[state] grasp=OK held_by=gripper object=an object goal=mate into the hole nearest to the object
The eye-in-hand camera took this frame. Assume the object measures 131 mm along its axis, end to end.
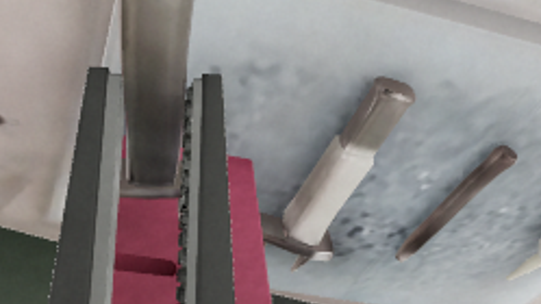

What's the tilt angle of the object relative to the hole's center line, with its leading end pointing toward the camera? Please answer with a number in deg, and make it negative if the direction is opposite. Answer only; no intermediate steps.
-14
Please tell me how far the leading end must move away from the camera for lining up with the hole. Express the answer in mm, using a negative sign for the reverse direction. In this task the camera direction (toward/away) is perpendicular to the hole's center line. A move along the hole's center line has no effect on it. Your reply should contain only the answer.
-8.8
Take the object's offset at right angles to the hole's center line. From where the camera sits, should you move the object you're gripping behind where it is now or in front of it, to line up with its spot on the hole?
In front
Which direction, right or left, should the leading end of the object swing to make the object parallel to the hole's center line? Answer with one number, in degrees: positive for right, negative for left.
-8
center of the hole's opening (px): (136, 264)
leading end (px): (146, 220)
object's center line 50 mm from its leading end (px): (148, 142)
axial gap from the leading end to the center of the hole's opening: 14.9 mm
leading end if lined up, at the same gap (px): (145, 241)
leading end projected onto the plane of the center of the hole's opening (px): (137, 243)
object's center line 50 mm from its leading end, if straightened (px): (184, 122)
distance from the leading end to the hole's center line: 9.1 mm
